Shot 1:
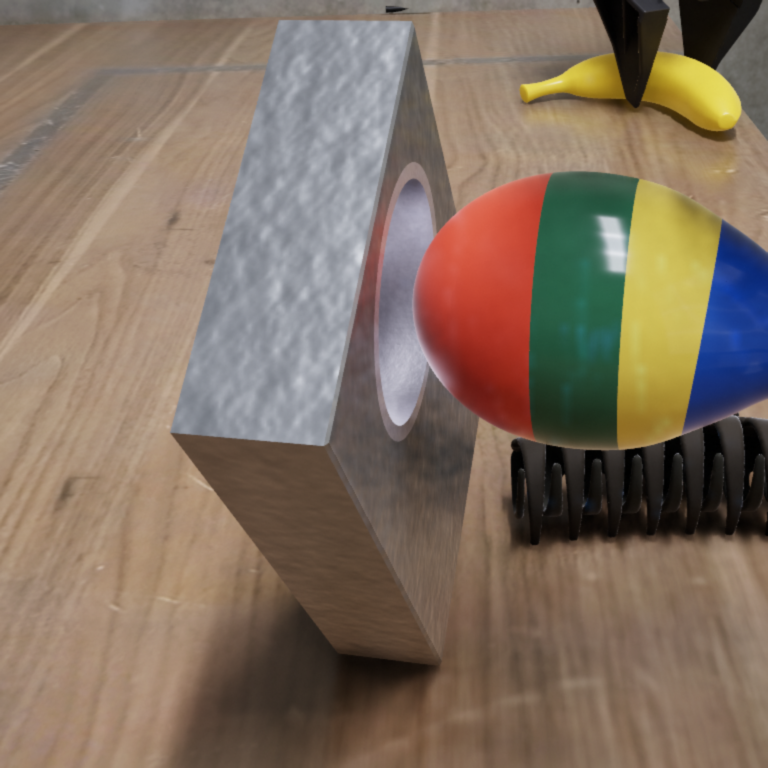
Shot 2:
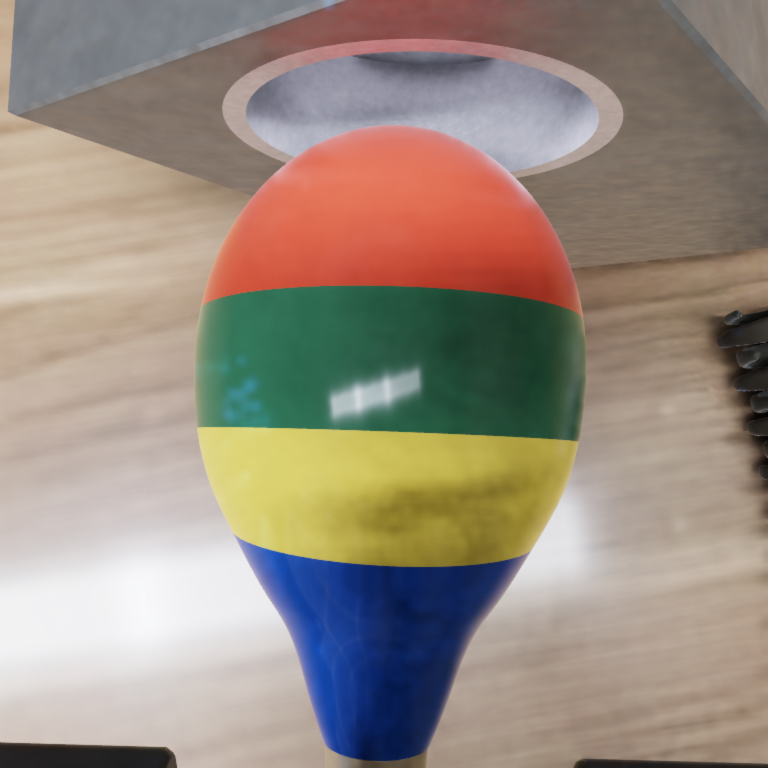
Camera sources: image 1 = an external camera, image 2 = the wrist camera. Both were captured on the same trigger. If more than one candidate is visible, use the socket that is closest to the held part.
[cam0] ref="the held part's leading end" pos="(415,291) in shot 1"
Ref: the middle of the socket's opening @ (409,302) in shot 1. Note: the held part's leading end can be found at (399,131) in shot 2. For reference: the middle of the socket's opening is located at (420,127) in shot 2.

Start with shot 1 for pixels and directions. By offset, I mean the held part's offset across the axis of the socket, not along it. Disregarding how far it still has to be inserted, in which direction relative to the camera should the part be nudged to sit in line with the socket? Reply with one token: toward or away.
away
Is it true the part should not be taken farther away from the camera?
No
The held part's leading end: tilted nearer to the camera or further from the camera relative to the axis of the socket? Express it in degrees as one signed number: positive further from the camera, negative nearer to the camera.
-1
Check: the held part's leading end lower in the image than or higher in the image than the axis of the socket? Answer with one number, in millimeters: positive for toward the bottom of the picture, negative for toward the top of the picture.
-2.5
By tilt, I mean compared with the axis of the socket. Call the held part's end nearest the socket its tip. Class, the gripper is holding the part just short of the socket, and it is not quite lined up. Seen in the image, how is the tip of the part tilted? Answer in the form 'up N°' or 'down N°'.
up 3°
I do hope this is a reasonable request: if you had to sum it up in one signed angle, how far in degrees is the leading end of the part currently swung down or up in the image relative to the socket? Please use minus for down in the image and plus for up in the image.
+3°
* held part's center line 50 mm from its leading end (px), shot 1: (652,319)
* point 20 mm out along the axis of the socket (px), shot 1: (500,308)
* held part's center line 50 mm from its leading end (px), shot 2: (386,465)
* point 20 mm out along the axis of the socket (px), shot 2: (417,254)
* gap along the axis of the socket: 2.3 mm
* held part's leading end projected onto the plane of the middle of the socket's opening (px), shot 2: (399,116)
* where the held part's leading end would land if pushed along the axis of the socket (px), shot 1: (404,291)
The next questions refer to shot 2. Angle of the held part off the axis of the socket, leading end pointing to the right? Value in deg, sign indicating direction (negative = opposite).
0
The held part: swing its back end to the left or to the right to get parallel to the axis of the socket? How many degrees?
0°
